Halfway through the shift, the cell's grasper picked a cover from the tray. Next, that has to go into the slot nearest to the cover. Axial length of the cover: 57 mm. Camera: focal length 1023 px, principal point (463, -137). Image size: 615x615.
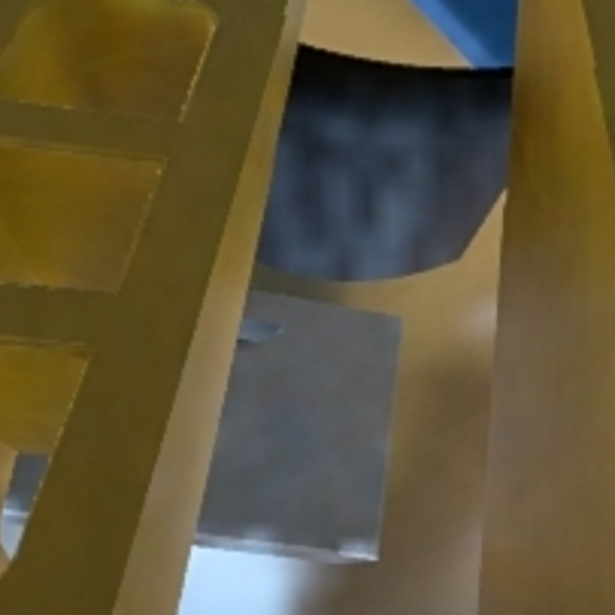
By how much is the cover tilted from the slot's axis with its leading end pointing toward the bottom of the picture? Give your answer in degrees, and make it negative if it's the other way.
1.8

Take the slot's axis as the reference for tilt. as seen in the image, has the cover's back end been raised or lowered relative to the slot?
it's been raised.
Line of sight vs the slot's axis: 12.8°
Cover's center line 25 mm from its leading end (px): (343, 189)

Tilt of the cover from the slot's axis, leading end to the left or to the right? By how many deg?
9.1° right

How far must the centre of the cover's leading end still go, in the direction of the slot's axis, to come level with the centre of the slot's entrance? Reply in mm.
Unclear from nearly end-on: about 88 to 113 mm. A look from the side would settle it.

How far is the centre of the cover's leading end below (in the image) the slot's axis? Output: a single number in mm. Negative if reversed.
10.1

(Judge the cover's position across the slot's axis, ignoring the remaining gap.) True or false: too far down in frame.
True
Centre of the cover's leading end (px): (324, 255)
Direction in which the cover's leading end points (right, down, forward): [-0.19, 0.60, 0.78]
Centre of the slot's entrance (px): (195, 328)

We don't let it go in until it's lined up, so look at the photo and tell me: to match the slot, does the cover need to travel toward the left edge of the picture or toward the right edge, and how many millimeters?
Toward the left edge, 3.4 mm
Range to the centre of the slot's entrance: 24.7 cm
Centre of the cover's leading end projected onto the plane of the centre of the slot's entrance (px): (205, 381)
